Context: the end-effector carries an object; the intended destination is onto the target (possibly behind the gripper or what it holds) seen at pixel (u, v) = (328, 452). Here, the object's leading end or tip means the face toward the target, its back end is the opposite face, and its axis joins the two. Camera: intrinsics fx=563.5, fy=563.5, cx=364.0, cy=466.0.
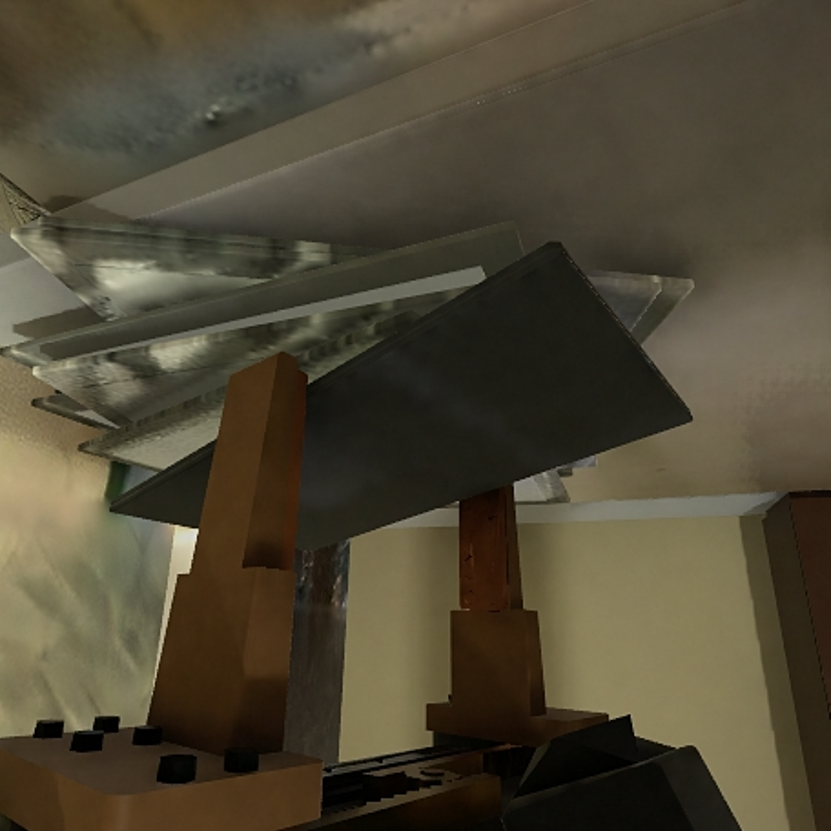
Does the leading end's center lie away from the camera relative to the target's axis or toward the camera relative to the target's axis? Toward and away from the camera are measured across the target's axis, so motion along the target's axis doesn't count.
toward
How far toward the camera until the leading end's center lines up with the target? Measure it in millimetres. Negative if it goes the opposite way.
-26
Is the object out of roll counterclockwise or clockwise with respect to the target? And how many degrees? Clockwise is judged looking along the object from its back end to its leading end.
0°
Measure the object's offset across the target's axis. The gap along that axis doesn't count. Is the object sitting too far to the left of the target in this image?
No
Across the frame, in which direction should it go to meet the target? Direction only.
left
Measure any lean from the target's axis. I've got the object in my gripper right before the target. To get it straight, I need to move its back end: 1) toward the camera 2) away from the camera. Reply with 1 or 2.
2
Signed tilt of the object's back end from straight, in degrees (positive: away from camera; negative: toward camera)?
-7°
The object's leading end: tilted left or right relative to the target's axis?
left
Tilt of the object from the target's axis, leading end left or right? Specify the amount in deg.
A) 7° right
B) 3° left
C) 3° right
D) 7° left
D
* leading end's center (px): [378, 458]
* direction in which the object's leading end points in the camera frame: [-0.09, -0.91, 0.40]
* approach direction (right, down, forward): [0.04, -0.95, 0.30]
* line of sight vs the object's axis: 66°
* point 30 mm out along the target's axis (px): [321, 562]
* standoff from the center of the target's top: 10 mm
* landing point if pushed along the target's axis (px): [379, 418]
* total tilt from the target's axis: 10°
